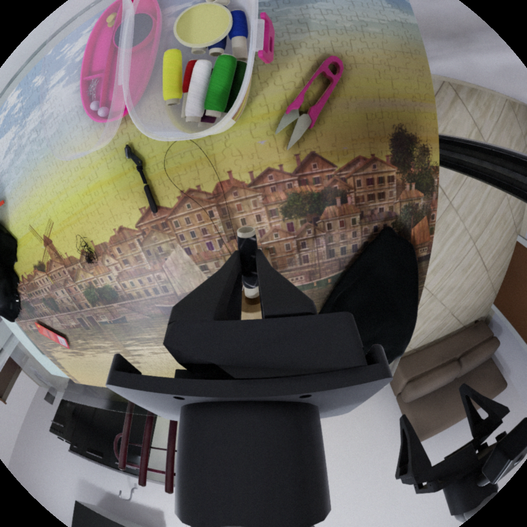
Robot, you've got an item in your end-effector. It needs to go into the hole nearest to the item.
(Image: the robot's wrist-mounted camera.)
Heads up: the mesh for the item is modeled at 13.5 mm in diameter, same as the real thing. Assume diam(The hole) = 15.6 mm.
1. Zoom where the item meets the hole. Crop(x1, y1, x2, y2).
crop(200, 250, 300, 350)
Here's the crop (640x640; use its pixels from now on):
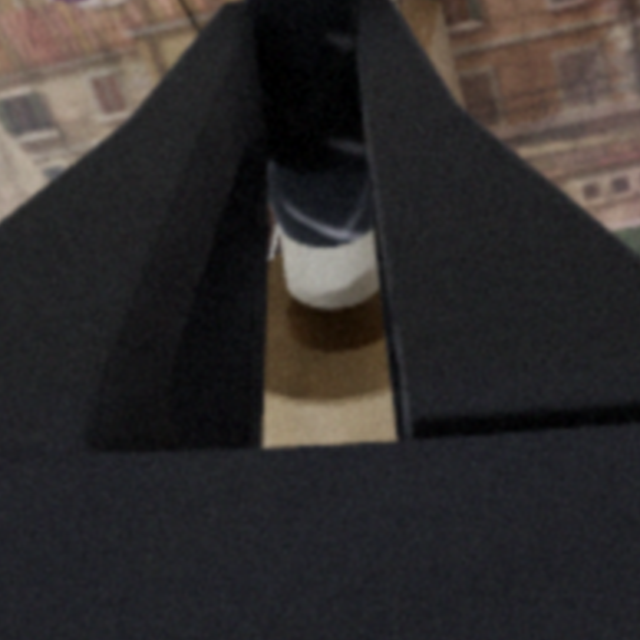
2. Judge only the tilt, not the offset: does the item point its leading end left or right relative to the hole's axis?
left
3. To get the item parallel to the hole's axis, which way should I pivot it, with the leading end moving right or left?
right
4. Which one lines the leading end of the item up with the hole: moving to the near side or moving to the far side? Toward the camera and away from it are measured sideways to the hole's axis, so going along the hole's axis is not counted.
near side
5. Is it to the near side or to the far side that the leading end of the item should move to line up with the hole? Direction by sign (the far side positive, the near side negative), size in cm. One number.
-0.2
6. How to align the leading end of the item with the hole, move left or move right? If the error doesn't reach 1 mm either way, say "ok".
ok
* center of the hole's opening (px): (349, 306)
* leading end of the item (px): (335, 276)
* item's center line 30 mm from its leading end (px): (312, 60)
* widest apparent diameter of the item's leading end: 97 px
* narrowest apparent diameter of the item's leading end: 62 px
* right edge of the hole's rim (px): (412, 286)
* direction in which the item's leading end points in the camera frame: [0.05, 0.85, 0.53]
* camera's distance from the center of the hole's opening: 17.3 cm
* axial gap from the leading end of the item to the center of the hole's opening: 0.3 cm
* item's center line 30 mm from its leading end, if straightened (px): (268, 66)
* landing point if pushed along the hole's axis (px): (342, 297)
